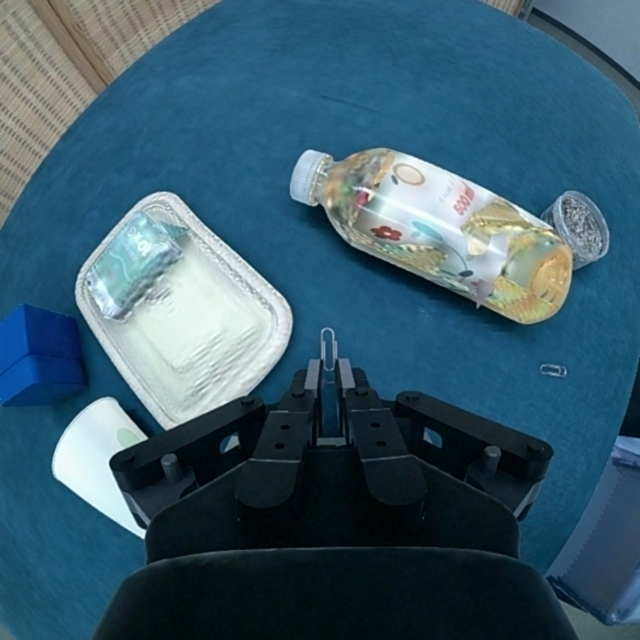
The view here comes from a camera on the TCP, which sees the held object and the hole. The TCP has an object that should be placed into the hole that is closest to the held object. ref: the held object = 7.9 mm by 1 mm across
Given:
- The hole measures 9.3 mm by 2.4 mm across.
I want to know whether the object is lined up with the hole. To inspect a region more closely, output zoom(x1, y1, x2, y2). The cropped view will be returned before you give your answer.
zoom(250, 300, 410, 460)
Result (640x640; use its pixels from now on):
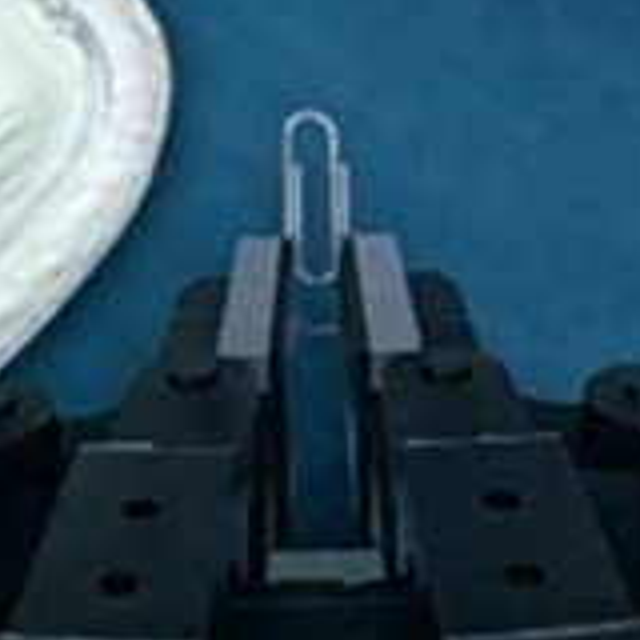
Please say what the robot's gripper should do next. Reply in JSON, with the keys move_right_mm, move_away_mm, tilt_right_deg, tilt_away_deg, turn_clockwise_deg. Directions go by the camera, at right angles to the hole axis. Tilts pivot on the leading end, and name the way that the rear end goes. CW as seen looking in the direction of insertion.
{"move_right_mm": -2.1, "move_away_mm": -7.8, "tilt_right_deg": 0, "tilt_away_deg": -12, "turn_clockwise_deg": 1}
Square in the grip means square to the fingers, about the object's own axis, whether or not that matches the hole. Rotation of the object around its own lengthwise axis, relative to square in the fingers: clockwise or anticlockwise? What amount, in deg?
Can't tell exactly from this view: somewhere between 5° clockwise and 24° anticlockwise. A closer look or another angle would help.
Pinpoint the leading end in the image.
[319, 335]
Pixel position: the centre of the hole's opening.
[308, 583]
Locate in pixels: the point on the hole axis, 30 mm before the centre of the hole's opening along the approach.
[303, 381]
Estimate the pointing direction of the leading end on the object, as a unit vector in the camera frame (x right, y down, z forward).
[0.03, 1.00, -0.02]
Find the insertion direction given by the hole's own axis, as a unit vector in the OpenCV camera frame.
[0.03, 0.98, 0.20]
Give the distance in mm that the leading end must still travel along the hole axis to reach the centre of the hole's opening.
32.8 mm
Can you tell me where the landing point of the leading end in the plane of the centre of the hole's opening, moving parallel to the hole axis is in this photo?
[323, 552]
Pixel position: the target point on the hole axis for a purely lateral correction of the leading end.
[303, 361]
